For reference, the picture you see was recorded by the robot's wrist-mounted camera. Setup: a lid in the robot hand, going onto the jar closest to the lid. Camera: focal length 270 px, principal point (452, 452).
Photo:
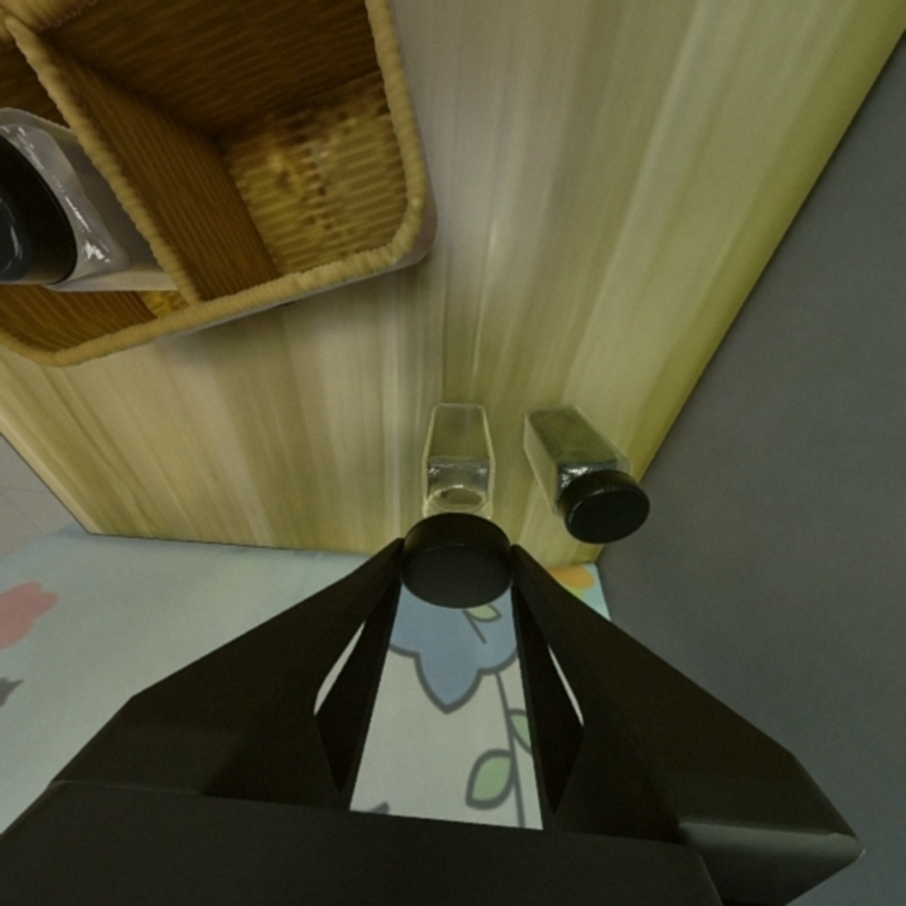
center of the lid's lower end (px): (456, 550)
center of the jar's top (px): (457, 512)
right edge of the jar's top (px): (493, 513)
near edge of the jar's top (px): (457, 484)
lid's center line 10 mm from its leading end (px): (455, 572)
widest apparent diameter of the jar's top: 72 px
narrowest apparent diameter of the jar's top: 52 px
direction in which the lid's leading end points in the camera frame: [0.04, -0.54, 0.84]
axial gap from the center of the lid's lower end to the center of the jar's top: 31.6 mm
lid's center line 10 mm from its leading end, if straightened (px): (456, 571)
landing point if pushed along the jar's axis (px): (457, 498)
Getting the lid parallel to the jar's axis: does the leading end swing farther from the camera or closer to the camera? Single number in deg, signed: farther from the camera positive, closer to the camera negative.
+1
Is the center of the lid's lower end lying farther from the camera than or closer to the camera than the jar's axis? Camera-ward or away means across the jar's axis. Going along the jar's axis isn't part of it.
closer
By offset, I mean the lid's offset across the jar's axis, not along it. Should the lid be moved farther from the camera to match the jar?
Yes
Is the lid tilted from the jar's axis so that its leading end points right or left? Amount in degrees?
right, 1 degree
